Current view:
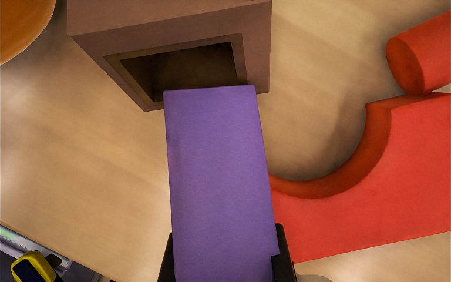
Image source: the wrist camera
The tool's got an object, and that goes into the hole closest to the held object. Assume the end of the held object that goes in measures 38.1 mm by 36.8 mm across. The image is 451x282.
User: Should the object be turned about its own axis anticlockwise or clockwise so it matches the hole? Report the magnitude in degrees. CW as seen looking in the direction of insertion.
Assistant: Anticlockwise, 11 degrees
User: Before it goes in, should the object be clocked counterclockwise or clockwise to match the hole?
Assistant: counterclockwise
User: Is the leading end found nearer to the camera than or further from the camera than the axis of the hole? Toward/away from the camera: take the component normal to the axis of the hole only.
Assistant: Further
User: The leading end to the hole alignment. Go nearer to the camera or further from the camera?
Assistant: Nearer
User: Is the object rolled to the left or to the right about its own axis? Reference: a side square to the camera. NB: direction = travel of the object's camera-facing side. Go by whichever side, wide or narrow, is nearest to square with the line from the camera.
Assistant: Right
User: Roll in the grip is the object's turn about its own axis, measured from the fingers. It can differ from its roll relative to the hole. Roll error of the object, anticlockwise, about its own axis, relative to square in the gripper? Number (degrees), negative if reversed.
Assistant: -9
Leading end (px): (207, 105)
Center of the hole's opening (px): (186, 76)
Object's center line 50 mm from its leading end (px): (220, 219)
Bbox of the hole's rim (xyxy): [118, 41, 239, 102]
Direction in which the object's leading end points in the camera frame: [-0.12, -0.95, 0.28]
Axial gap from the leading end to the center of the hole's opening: 2.7 mm
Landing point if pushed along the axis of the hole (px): (207, 99)
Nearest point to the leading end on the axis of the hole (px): (187, 83)
